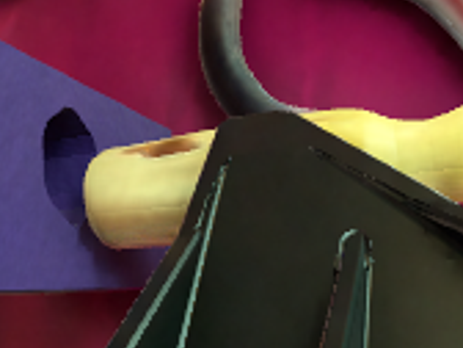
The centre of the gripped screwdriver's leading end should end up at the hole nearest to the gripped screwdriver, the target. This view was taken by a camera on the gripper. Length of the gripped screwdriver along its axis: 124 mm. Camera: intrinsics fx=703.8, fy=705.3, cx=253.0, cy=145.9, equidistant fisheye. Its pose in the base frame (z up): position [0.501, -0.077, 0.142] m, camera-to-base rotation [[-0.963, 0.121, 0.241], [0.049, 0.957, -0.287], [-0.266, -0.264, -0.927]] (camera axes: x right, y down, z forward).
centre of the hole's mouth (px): (72, 165)
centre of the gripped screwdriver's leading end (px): (103, 200)
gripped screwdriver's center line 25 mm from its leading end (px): (238, 184)
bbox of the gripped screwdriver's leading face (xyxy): [81, 152, 123, 248]
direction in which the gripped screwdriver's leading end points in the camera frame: [-0.97, 0.13, 0.23]
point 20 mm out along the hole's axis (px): (178, 152)
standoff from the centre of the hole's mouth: 3.4 mm
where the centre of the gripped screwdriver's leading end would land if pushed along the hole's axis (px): (86, 201)
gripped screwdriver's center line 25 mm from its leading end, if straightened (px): (238, 185)
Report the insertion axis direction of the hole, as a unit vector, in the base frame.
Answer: [1.00, 0.00, 0.00]
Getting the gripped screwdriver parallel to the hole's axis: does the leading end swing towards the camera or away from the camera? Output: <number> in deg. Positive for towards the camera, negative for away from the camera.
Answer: -1
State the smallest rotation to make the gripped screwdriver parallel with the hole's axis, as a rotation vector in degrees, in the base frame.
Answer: [0, 1, -1]
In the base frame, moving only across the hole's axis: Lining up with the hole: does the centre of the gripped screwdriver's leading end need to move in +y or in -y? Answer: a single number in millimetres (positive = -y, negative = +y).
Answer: 5.3
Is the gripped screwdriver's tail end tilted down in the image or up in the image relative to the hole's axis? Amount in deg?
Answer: 0 deg
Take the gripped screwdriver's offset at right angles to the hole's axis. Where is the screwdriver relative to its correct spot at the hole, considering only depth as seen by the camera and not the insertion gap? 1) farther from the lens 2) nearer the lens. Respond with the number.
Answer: 1
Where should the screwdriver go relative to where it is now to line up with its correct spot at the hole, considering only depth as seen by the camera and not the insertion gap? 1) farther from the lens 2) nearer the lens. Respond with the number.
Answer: 2
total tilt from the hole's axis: 1 deg
